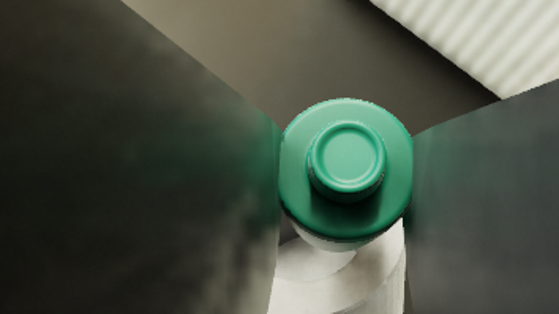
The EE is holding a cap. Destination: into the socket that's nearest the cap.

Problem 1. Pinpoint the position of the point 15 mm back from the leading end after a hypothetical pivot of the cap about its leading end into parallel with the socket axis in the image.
(332, 140)

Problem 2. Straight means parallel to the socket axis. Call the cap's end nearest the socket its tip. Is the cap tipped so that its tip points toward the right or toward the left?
Its tip points toward the left.

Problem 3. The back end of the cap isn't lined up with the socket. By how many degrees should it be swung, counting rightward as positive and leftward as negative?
-2°

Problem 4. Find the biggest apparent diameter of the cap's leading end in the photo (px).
102

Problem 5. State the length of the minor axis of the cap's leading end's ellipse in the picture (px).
100

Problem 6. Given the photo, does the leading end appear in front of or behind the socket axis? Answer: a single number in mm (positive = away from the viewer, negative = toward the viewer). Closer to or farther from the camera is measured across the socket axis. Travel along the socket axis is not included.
-1.1

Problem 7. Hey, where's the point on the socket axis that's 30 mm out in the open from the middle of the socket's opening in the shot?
(282, 104)

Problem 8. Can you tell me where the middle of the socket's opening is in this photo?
(303, 227)

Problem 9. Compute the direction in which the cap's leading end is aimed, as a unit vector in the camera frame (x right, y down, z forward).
[0.02, 0.21, 0.98]

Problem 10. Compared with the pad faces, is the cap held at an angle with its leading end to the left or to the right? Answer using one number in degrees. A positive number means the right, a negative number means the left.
0

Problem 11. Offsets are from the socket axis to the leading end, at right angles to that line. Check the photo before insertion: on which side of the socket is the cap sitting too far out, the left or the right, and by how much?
The right, 6.5 mm

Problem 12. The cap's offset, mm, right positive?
6.5 mm

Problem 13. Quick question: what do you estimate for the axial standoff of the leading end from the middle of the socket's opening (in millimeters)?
7.5

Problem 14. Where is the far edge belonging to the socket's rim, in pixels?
(298, 180)

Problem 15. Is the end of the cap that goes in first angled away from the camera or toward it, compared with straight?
away

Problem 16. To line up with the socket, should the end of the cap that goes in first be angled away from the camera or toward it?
toward

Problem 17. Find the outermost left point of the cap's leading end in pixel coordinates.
(286, 208)

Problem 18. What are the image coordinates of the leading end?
(337, 202)

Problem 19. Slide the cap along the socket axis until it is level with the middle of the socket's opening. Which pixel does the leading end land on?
(340, 228)

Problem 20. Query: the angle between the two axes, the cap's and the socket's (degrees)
26
